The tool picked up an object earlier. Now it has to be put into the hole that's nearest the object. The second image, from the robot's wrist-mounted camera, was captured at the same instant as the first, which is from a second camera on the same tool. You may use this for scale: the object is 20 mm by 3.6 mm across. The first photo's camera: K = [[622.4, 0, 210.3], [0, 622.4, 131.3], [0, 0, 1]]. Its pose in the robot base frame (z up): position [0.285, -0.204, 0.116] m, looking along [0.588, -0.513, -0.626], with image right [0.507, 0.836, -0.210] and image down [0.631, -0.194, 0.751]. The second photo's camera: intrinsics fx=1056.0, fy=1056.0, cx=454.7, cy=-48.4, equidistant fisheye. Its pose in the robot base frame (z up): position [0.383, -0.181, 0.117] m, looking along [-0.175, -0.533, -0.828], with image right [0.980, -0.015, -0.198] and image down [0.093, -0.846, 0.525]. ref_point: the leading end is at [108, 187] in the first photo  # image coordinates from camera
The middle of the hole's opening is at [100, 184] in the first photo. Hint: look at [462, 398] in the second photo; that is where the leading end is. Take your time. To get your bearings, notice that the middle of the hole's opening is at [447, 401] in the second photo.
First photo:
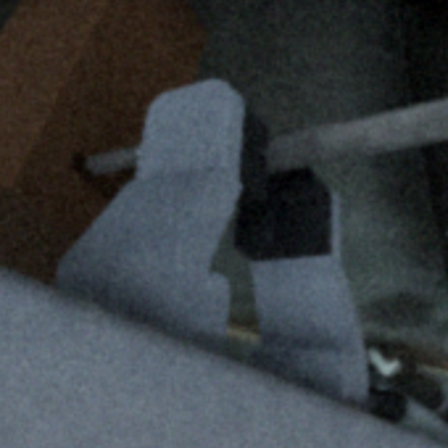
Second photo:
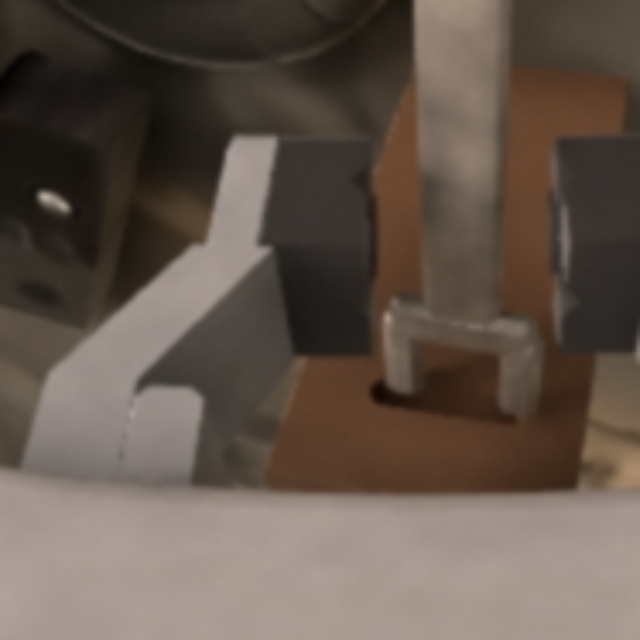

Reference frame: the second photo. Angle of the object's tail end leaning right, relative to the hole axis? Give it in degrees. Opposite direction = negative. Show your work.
Leading end at [462, 398]
50 mm back along its center line: [462, 114]
If it were straight, that would be at [456, 117]
The difference has a component of 5.8 px right
At about 10.07 px/mm, that's 5.8 / 10.07 = 0.6 mm
Its tail end leans asin(0.6 / 50) = 1° that way, so its leading end points left
Final answer: 1

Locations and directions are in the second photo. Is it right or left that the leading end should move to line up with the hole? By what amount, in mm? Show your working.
Leading end at [462, 398], hole at [447, 401]
Gap along the axis ≈ 0.7 mm
Pushed straight in, it lands at [462, 401]
Its miss has a component of 14.8 px right
Scale that way ≈ 7.58 px/mm
Offset = 14.8 / 7.58 = 2.0 mm
Final answer: 2.0 mm left

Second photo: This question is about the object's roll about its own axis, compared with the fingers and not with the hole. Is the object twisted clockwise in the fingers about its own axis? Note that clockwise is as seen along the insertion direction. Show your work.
Across its leading end, its midline runs from [389, 383] to [536, 412]
Square in the fingers, that would run from [386, 398] to [537, 396]
So it's rolled about 14° clockwise
Final answer: yes
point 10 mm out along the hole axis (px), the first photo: [134, 177]
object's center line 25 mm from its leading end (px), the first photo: [198, 169]
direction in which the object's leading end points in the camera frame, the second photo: [0.00, 0.85, 0.53]
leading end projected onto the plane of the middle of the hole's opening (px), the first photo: [106, 187]
